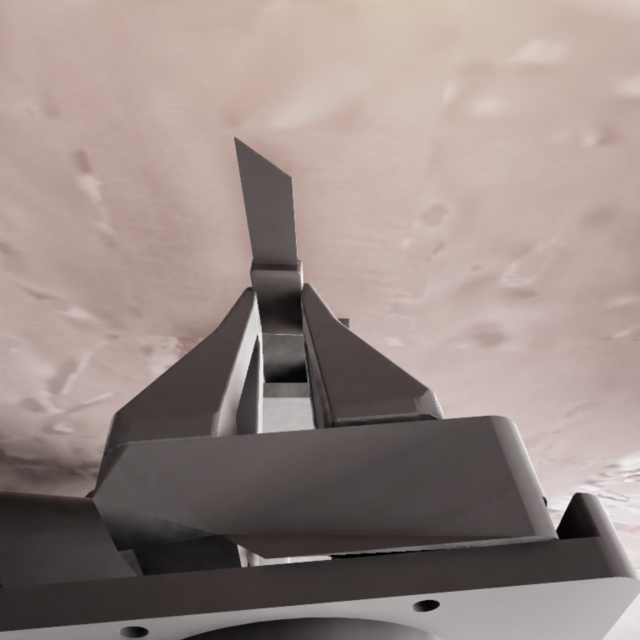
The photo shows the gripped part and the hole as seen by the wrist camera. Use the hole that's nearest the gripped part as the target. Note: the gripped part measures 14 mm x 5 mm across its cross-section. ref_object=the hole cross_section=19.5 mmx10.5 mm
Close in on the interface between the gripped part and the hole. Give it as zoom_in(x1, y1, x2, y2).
zoom_in(130, 160, 380, 410)
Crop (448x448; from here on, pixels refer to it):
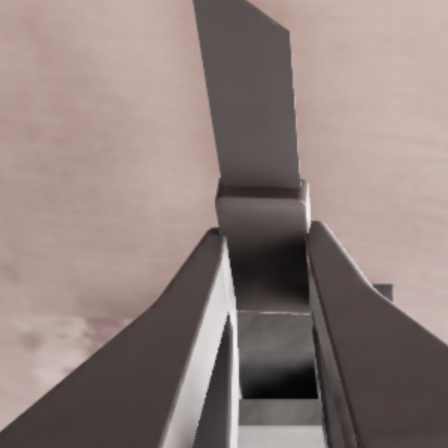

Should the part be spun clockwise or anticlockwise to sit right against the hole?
anticlockwise

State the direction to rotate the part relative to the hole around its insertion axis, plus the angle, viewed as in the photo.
counterclockwise, 2.5°

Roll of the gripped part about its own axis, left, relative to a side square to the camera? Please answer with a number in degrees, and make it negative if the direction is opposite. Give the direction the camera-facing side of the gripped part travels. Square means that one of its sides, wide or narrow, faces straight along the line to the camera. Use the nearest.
10.6

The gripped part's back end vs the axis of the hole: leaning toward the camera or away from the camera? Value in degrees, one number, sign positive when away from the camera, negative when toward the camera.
0.1

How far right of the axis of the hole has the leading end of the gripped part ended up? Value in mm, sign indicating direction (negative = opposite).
-0.2

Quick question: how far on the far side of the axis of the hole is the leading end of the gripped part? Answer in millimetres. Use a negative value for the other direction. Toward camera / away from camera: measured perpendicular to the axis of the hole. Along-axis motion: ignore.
3.2

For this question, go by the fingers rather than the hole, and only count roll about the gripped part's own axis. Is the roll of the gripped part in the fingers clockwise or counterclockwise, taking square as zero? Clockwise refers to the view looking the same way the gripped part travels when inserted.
Clockwise

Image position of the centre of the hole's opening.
(283, 374)

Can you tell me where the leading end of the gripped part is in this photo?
(274, 303)

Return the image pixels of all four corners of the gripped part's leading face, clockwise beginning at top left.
(236, 290), (315, 293), (313, 316), (233, 313)

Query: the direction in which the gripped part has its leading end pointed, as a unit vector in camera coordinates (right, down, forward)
[0.02, 0.60, 0.80]

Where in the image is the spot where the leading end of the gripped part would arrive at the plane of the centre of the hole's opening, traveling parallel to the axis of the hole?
(281, 360)

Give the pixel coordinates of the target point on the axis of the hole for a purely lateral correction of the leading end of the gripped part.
(277, 318)
